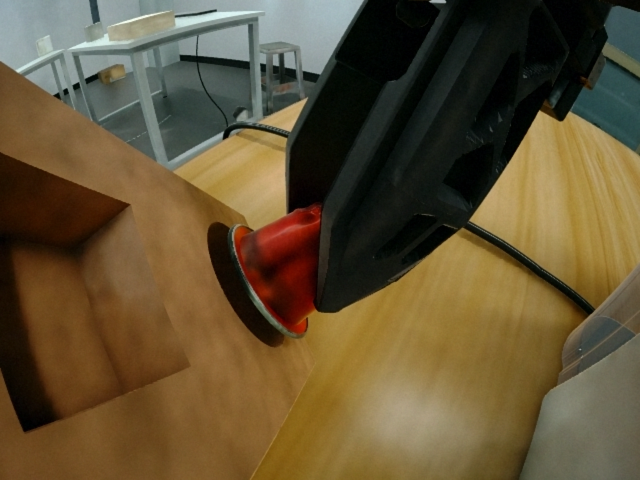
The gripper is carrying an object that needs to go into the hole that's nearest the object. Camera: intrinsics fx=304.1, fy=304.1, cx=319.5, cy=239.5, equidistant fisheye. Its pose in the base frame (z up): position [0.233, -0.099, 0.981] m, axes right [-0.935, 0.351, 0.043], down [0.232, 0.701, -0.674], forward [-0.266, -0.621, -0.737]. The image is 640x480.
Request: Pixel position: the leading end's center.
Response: (268, 281)

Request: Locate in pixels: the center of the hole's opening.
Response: (249, 283)

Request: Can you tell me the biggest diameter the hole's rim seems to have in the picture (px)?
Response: 140 px

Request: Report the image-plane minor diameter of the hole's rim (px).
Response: 44 px

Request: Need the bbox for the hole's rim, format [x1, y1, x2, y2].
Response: [207, 222, 284, 347]

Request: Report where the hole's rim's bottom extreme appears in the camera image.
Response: (282, 343)

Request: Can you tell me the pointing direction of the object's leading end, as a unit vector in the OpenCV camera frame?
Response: [-0.84, 0.53, 0.11]

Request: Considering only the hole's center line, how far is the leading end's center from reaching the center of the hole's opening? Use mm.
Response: 4.6 mm

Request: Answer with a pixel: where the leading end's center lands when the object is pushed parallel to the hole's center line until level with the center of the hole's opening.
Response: (255, 288)

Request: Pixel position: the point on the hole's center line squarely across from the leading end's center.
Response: (262, 275)

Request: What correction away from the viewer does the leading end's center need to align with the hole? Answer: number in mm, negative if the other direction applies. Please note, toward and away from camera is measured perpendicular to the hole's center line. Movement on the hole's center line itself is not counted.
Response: -2.5

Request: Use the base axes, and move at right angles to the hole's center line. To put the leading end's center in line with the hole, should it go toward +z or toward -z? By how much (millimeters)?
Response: +z, 3.1 mm

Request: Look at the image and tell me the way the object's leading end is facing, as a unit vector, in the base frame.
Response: [0.88, 0.00, -0.47]

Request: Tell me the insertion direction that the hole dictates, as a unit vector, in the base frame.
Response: [0.92, 0.00, -0.39]

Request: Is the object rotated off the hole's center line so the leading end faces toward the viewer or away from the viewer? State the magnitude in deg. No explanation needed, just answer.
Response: away, 4 deg

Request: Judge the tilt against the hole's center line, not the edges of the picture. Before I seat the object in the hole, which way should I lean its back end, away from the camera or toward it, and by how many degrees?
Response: Away from the camera, by 4 degrees.
